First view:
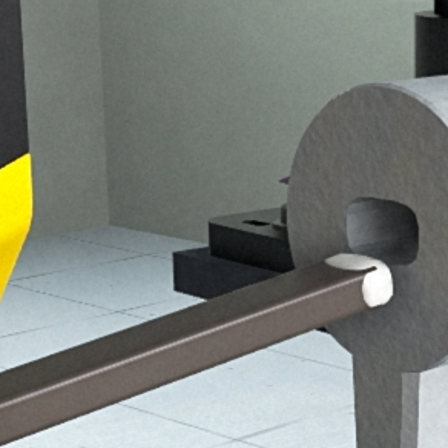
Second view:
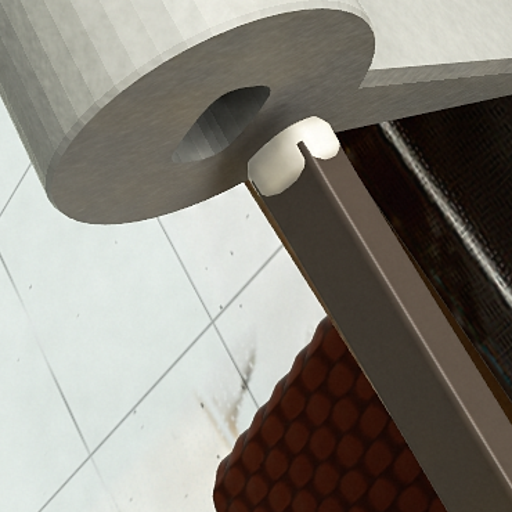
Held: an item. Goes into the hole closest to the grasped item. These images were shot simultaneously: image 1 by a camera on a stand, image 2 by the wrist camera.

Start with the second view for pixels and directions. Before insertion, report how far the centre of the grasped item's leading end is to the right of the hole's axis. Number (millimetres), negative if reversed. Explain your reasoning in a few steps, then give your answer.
Leading end at x=279, y=137, hole at x=220, y=125
Gap along the axis ≈ 2.9 mm
Pushed straight in, it lands at x=263, y=111
Its miss has a component of 44.5 px right
Scale that way ≈ 11.11 px/mm
Offset = 44.5 / 11.11 = 4.0 mm
So: 4.0
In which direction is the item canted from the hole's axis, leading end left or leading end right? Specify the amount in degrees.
left, 1 degree
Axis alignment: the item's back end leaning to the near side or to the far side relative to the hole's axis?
far side
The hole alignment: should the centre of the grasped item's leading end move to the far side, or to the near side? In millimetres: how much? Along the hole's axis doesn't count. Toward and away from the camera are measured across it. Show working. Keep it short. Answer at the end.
The second view: leading end at x=279, y=137, hole at x=220, y=125
The first view: leading end at x=372, y=275, hole at x=382, y=231
Let g be the gap along the axis, d the offset away from the second view's camera, and s the offset to the right in the second view
s ≈ 4.0 mm
In the second view it looks 3.5 mm out along the axis: 0.92 g + 0.39 d - 0.01 s = 3.5
In the first view it looks 4.5 mm across the axis (down is positive): 0.51 d + 0.86 s = 4.5
Solving: g = 3.0 mm, d = 2.1 mm
So: near side, 2.1 mm
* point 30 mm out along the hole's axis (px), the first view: x=167, y=272
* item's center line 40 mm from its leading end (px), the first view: x=49, y=391
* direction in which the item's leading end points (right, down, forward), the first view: [0.77, -0.31, 0.55]
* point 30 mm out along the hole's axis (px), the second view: x=393, y=433
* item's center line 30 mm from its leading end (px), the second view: x=460, y=436
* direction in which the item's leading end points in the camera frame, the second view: [-0.51, -0.84, 0.20]
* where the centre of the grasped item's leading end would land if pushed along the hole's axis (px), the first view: x=390, y=271
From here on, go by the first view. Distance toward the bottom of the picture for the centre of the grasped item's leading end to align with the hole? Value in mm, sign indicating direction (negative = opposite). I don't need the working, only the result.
-4.5
